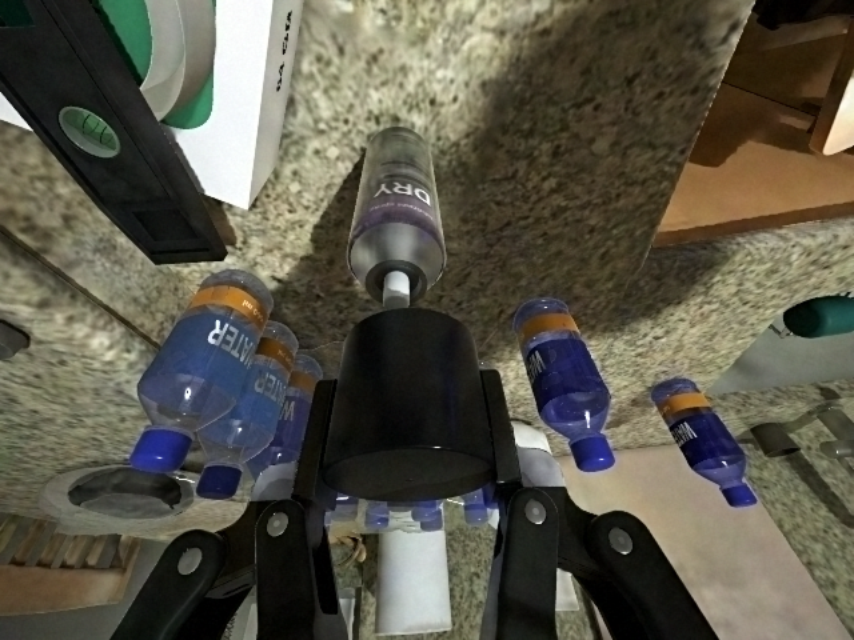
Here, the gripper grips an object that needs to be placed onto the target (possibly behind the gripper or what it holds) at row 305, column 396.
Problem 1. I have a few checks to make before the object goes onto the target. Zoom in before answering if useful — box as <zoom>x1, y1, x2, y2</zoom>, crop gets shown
<zoom>280, 270, 510, 500</zoom>
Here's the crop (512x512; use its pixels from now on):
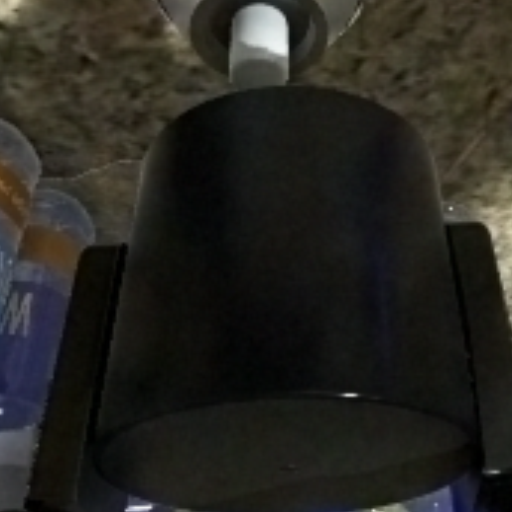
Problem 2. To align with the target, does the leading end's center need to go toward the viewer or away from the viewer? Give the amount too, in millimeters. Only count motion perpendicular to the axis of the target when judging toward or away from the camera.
away, 1.0 mm
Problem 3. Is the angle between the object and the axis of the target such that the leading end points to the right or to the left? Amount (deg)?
right, 1°
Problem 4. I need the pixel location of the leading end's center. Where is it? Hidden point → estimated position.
[290, 185]
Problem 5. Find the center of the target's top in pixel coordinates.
[258, 80]
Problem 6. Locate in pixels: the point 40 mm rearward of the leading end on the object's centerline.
[290, 417]
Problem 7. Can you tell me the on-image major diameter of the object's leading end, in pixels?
294 px
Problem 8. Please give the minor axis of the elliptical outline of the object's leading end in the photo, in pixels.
175 px
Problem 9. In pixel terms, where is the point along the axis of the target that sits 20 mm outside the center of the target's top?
[257, 156]
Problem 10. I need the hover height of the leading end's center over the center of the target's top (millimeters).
27.4 mm
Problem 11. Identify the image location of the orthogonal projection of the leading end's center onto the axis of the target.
[256, 189]
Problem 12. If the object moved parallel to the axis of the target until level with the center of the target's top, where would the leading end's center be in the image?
[288, 76]
